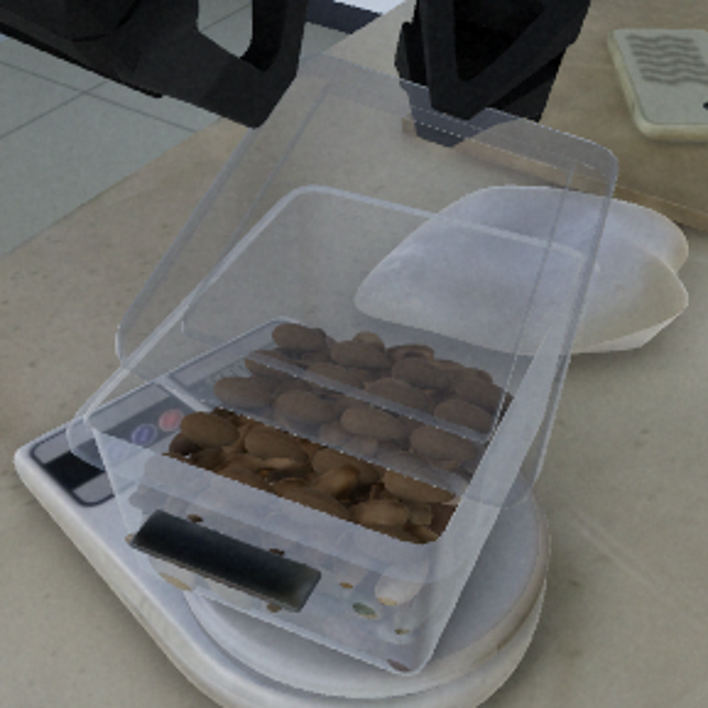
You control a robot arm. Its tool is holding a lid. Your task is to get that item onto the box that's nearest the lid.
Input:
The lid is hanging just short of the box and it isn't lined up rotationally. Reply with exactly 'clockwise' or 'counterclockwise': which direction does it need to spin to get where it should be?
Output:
clockwise
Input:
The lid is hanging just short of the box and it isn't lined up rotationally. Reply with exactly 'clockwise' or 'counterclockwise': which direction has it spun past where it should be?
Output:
counterclockwise
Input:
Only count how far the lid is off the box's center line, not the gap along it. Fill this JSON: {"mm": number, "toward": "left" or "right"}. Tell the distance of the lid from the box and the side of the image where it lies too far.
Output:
{"mm": 11.5, "toward": "right"}
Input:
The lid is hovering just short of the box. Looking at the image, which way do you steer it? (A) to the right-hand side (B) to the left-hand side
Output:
B
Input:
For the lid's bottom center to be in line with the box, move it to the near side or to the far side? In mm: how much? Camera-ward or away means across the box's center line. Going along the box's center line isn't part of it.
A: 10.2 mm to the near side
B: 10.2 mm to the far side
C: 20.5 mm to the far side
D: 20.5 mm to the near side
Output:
A
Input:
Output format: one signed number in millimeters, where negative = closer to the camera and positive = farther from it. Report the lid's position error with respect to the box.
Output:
10.2
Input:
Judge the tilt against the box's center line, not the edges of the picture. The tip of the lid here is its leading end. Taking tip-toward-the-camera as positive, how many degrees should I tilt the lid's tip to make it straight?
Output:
9 degrees
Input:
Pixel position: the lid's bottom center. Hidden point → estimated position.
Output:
(393, 256)
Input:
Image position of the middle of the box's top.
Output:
(356, 331)
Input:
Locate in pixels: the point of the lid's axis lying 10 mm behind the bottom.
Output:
(398, 234)
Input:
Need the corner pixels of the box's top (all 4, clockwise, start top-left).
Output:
(303, 180), (594, 252), (437, 560), (69, 426)
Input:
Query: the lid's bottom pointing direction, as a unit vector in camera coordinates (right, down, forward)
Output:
[-0.14, 0.61, 0.78]
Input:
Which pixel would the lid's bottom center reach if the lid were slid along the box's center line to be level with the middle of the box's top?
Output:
(390, 313)
